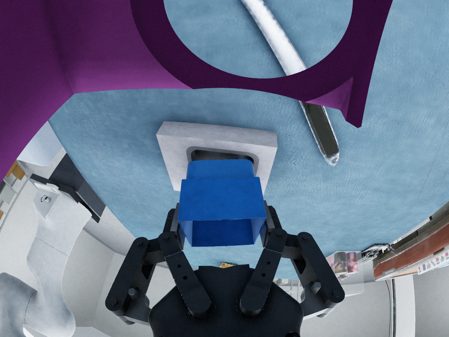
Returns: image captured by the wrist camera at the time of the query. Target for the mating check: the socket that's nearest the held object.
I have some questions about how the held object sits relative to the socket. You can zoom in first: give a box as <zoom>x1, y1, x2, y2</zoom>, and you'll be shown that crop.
<zoom>160, 160, 290, 290</zoom>
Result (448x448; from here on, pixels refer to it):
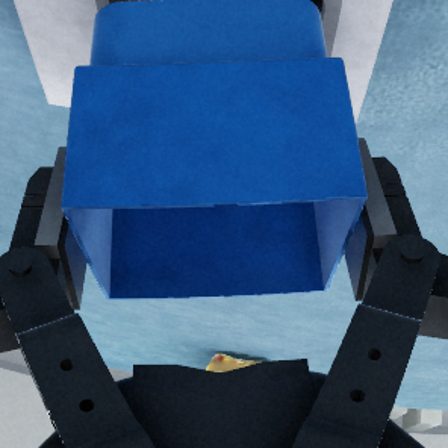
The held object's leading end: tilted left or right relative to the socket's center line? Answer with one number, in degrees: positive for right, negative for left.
-11
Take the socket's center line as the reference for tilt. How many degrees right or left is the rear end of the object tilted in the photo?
11° right.
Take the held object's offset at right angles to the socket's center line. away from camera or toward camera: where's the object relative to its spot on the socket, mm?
toward camera, 3 mm
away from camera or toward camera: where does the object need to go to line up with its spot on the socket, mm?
away from camera, 3 mm
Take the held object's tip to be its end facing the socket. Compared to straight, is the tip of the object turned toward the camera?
No
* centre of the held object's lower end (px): (208,68)
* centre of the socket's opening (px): (213,45)
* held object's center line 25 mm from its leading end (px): (211,144)
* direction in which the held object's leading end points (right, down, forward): [-0.04, -0.76, 0.64]
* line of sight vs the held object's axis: 53 degrees
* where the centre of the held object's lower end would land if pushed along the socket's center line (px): (214,39)
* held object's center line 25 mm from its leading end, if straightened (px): (192,143)
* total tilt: 11 degrees
